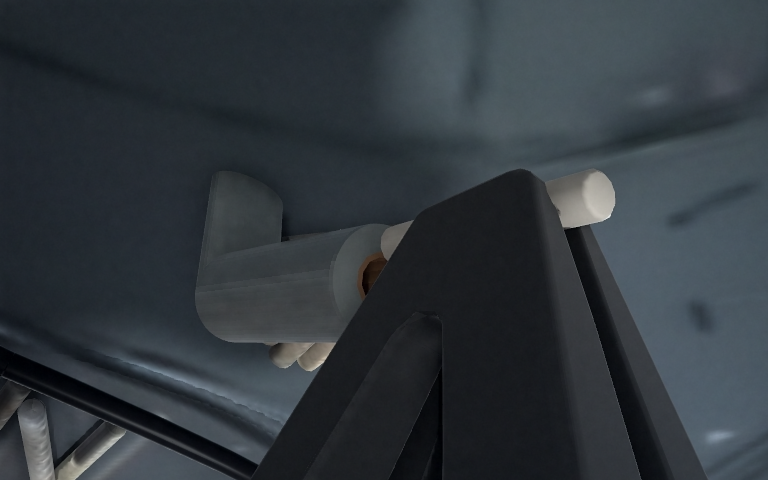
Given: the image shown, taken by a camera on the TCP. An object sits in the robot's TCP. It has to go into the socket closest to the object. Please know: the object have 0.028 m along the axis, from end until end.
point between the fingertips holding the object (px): (498, 205)
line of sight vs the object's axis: 40 deg
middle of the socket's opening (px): (382, 282)

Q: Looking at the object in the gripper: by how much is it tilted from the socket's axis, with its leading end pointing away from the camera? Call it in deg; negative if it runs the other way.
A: -3
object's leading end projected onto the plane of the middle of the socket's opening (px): (378, 249)
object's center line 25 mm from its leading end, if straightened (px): (567, 219)
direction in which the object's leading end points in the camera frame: [-0.62, 0.17, 0.77]
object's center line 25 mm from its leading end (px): (573, 200)
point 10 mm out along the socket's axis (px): (438, 276)

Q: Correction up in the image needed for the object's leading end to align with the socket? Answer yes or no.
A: no
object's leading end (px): (394, 246)

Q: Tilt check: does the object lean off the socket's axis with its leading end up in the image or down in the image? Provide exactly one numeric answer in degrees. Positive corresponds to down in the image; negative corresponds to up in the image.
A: 4

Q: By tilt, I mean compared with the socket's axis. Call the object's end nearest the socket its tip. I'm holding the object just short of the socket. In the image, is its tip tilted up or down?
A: Down
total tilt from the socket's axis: 5 deg
